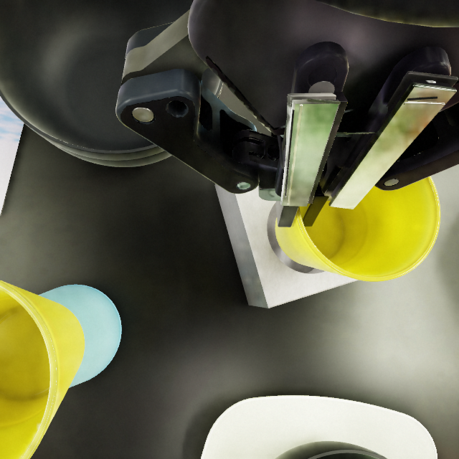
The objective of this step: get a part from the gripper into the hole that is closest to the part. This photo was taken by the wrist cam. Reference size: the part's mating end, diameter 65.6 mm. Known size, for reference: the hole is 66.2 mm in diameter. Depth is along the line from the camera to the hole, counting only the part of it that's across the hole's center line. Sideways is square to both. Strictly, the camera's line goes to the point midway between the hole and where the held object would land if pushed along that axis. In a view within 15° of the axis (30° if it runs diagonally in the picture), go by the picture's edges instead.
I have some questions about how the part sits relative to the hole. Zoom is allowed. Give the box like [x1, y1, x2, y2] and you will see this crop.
[220, 110, 440, 330]
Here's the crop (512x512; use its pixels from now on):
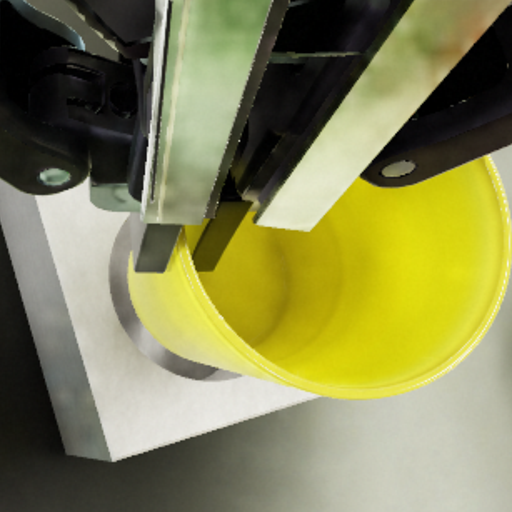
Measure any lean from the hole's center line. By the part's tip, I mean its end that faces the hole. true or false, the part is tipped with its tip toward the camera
false
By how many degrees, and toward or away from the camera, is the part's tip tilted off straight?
3 degrees, away from the camera.
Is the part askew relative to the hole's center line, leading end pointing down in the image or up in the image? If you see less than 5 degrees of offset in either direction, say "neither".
neither
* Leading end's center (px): [208, 279]
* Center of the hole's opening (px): [206, 280]
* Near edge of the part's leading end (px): [135, 313]
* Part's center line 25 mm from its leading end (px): [240, 265]
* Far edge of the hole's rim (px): [288, 242]
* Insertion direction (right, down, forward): [-0.17, 0.19, 0.97]
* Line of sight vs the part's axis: 23 degrees
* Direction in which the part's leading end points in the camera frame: [-0.12, 0.17, 0.98]
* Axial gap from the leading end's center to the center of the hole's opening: 2.0 mm
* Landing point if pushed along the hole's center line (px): [206, 280]
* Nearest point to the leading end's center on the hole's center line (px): [208, 278]
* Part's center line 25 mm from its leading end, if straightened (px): [244, 263]
